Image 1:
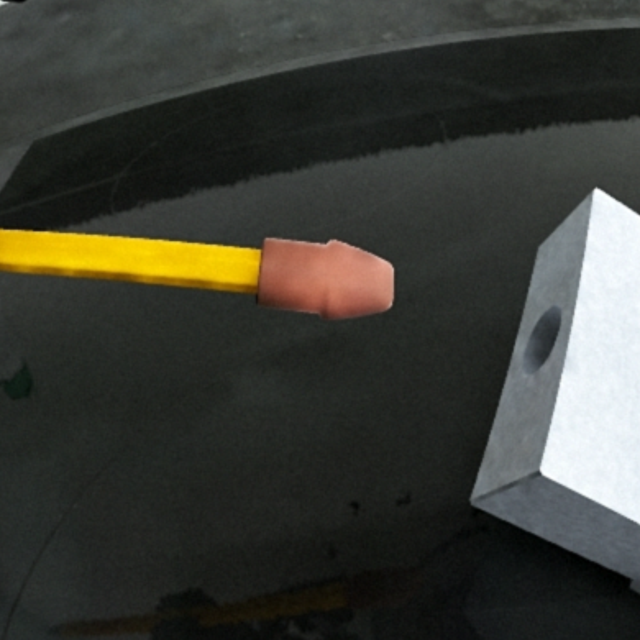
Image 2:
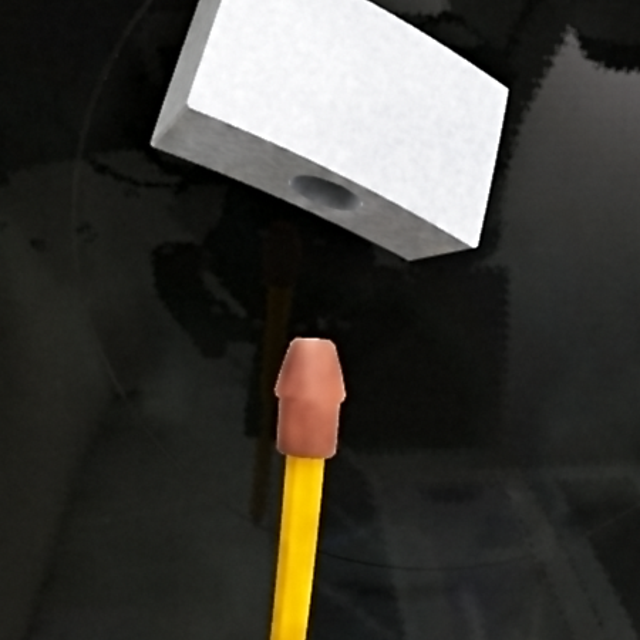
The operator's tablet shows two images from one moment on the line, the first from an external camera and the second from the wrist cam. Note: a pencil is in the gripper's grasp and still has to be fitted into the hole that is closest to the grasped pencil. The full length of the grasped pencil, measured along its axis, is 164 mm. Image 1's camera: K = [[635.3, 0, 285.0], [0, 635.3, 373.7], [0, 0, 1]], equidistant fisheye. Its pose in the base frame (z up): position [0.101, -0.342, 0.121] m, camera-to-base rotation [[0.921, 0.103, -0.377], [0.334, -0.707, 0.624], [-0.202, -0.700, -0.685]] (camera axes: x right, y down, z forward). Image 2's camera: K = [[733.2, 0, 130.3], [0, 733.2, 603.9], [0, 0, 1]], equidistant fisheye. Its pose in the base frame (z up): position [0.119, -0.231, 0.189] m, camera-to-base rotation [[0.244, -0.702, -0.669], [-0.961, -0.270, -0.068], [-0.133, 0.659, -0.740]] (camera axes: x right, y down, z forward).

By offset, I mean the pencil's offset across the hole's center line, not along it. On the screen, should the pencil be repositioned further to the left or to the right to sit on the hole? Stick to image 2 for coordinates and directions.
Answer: It should be repositioned further to the left.

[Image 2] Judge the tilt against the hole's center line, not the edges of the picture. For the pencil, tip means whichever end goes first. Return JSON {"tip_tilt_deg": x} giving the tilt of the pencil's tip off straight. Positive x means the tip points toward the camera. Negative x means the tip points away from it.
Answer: {"tip_tilt_deg": 15}

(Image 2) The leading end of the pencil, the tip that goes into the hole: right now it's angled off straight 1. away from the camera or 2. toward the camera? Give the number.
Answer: 2

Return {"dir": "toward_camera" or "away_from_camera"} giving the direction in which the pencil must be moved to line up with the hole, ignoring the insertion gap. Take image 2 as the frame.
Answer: {"dir": "toward_camera"}

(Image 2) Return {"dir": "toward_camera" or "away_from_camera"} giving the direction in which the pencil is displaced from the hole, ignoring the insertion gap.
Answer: {"dir": "away_from_camera"}

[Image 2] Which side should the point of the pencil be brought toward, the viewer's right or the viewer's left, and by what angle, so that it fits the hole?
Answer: The viewer's right, 13°

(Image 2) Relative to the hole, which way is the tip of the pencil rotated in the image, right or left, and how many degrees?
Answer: Left, 13 degrees
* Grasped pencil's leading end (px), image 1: (391, 287)
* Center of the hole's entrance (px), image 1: (541, 340)
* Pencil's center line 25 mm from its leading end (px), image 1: (244, 270)
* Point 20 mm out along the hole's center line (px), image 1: (447, 289)
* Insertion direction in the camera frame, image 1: [0.90, 0.44, 0.02]
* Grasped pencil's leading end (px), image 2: (313, 339)
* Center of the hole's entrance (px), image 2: (325, 193)
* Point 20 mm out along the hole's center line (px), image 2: (300, 284)
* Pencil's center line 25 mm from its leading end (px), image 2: (304, 465)
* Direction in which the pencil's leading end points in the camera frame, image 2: [0.01, -0.91, -0.42]
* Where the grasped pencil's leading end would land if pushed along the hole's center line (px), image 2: (350, 204)
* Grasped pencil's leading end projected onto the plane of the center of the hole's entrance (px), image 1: (536, 364)
